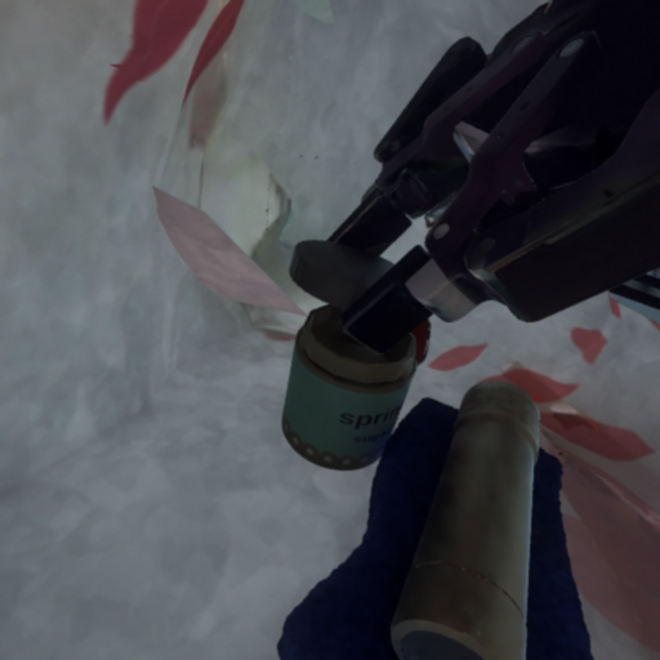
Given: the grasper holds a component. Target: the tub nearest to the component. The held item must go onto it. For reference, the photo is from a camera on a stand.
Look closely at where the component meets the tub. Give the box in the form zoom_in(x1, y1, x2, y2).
zoom_in(220, 220, 460, 460)
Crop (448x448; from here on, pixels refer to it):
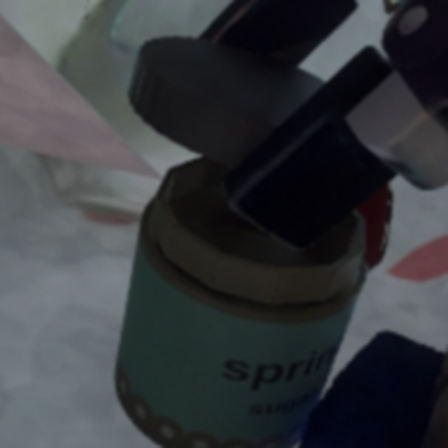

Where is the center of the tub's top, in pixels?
(262, 206)

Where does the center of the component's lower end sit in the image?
(238, 122)

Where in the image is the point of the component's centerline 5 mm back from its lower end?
(245, 101)

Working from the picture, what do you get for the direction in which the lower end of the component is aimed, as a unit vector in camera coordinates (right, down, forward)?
[-0.28, 0.85, 0.45]

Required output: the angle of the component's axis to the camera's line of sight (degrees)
70°

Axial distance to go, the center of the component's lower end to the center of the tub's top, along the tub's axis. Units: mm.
7.9 mm

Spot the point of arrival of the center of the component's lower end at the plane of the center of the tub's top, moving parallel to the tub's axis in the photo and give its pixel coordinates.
(230, 155)

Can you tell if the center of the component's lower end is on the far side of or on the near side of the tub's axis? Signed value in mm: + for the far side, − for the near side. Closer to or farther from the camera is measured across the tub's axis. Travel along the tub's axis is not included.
18.8

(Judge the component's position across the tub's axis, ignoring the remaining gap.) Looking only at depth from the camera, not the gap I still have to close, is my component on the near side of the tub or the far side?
It's on the far side.

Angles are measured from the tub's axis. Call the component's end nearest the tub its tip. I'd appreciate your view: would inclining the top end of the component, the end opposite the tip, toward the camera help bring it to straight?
Yes

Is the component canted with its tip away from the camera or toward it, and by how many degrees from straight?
Tip toward the camera, 4°
